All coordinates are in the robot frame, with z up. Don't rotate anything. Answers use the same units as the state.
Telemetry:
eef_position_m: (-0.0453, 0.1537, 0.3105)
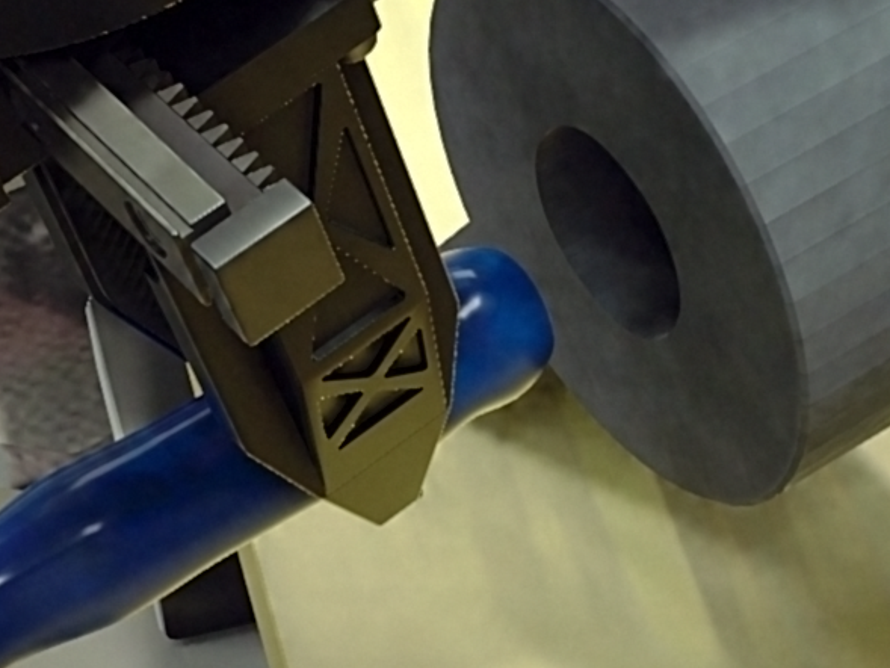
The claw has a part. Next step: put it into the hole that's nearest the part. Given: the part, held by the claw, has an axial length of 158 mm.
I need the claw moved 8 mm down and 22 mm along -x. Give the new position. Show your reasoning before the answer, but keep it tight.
Now at (-0.0453, 0.1537, 0.3105)
Move by (-0.0220, 0.0000, -0.0080)
x: -0.0453 - 0.0220 = -0.0673
y: 0.1537 + 0.0000 = 0.1537
z: 0.3105 - 0.0080 = 0.3025
Final answer: (-0.0673, 0.1537, 0.3025)
